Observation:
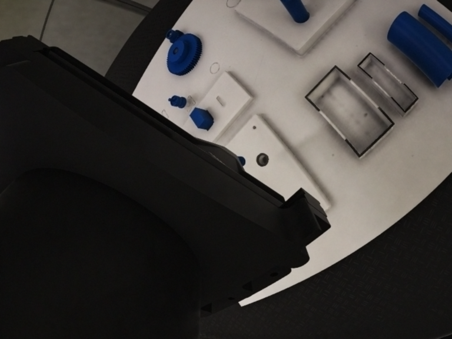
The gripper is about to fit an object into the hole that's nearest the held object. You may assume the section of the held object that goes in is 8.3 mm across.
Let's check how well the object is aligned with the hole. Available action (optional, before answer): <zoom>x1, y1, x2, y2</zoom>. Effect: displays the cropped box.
<zoom>210, 130, 310, 230</zoom>
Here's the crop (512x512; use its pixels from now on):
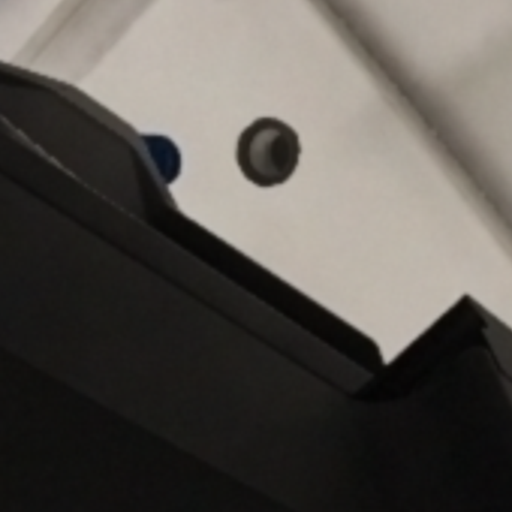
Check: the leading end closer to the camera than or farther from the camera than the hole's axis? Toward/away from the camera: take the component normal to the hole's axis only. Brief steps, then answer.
Leading end at [156, 161], hole at [267, 152]
Gap along the axis ≈ 40.0 mm
Pushed straight in, it lands at [275, 161]
Its miss has a component of 7.5 px closer to the camera
Scale that way ≈ 4.91 px/mm
Offset = 7.5 / 4.91 = 1.5 mm
=> Closer
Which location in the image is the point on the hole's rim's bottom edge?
[267, 176]
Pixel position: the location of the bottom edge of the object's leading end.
[156, 189]
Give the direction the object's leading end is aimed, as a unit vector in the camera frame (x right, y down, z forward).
[0.51, -0.05, 0.86]
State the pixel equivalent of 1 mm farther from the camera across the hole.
4.9
